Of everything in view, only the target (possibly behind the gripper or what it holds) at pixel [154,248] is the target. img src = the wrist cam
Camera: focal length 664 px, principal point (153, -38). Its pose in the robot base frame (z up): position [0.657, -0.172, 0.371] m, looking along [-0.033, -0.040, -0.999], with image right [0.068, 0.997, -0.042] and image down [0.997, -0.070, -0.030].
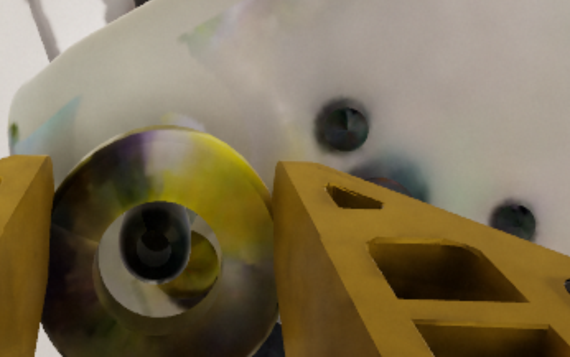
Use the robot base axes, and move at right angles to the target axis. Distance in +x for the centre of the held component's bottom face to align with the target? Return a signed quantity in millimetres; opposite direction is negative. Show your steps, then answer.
Move right ≈ -0.4 mm, along [0.16, 0.99, 0.00]
Move away from the camera ≈ 1.6 mm, along [0.99, -0.16, 0.00]
x: -0.4 × 0.16 + 1.6 × 0.99 = 1.5 mm
Answer: 1.5
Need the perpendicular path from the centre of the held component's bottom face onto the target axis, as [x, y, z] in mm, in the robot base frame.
[1.5, -0.6, 0.0]
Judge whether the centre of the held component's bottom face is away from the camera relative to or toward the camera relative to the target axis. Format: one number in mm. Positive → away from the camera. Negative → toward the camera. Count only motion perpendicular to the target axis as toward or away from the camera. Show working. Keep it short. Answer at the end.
Leading end at (157, 251), target at (154, 248)
Gap along the axis ≈ 4.8 mm
Pushed straight on, it lands at (158, 238)
Its miss has a component of 10.6 px toward the camera
Scale that way ≈ 6.65 px/mm
Offset = 10.6 / 6.65 = 1.6 mm
Answer: -1.6
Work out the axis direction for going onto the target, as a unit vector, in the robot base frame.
[0.00, 0.00, -1.00]
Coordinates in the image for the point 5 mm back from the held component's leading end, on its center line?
(156, 266)
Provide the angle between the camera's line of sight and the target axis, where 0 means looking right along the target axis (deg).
22 degrees
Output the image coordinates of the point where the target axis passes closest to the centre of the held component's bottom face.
(153, 262)
